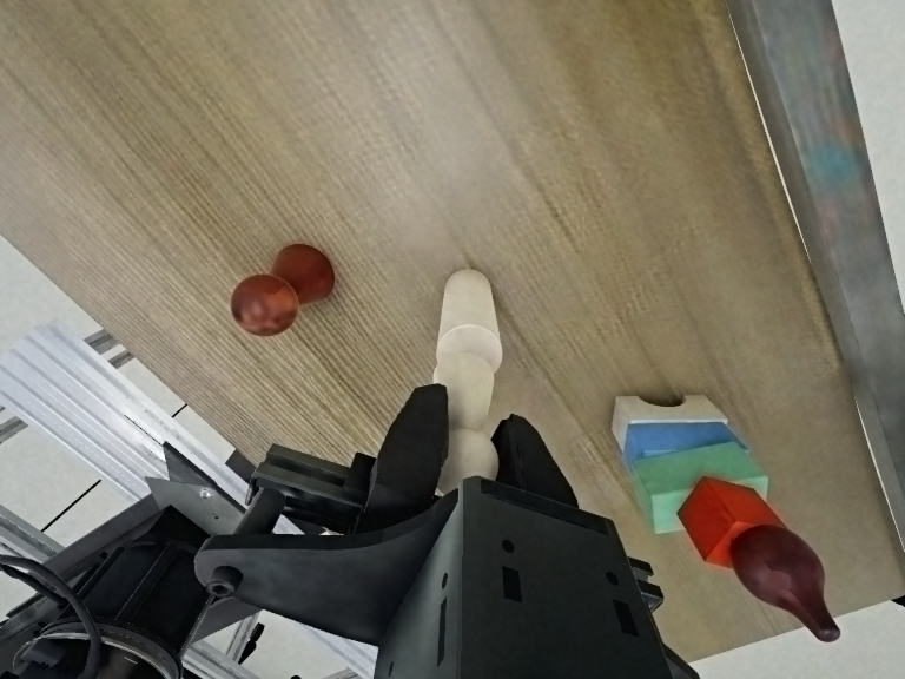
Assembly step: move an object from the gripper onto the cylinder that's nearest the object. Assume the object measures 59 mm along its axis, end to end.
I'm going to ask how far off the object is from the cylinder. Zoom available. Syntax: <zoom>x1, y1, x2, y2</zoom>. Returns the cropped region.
<zoom>320, 280, 580, 540</zoom>
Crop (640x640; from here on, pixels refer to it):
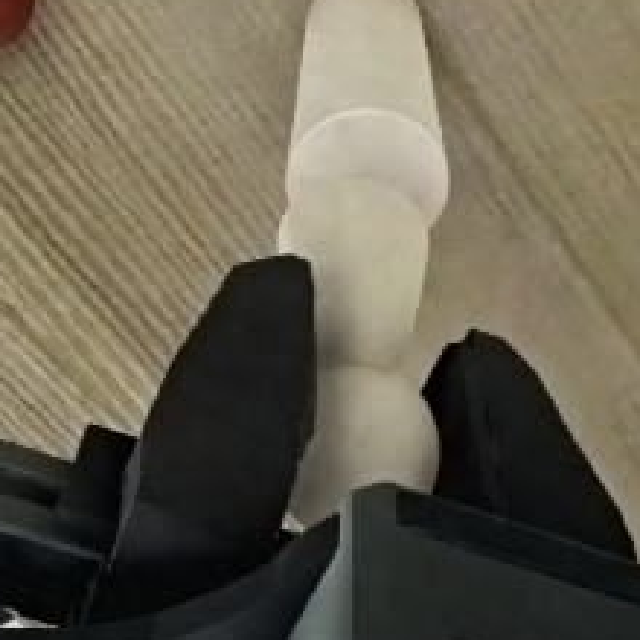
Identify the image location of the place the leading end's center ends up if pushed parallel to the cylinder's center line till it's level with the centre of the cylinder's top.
(353, 186)
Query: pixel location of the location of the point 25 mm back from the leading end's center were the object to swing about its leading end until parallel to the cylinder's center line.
(352, 330)
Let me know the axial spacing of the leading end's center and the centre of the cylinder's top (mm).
19.0
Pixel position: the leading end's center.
(353, 240)
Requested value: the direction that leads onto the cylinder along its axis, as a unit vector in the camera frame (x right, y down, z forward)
[0.03, -0.42, 0.91]
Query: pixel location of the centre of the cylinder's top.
(367, 187)
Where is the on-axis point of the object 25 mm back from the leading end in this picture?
(352, 331)
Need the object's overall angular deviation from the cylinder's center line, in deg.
0
